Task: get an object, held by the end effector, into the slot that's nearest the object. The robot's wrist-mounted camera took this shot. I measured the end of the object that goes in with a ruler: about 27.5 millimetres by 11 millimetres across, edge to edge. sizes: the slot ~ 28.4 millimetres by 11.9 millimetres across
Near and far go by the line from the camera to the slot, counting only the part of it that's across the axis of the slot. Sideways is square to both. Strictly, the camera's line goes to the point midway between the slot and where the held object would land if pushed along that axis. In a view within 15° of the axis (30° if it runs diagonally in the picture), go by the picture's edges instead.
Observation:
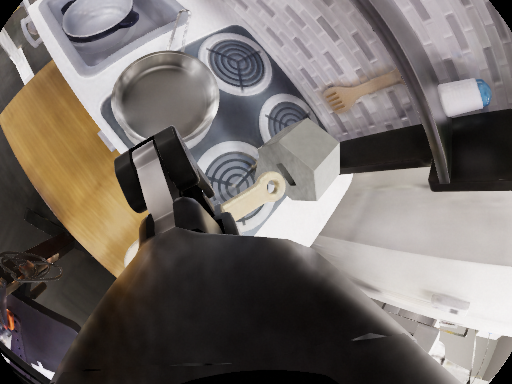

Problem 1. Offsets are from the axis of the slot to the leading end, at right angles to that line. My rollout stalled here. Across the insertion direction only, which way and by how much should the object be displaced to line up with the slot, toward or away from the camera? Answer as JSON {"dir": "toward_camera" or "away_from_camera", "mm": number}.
{"dir": "away_from_camera", "mm": 9.5}
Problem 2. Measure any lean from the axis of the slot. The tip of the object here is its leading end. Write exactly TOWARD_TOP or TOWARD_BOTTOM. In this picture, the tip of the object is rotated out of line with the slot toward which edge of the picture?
TOWARD_BOTTOM
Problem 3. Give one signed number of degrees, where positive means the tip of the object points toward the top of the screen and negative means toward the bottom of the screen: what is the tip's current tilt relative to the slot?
-12
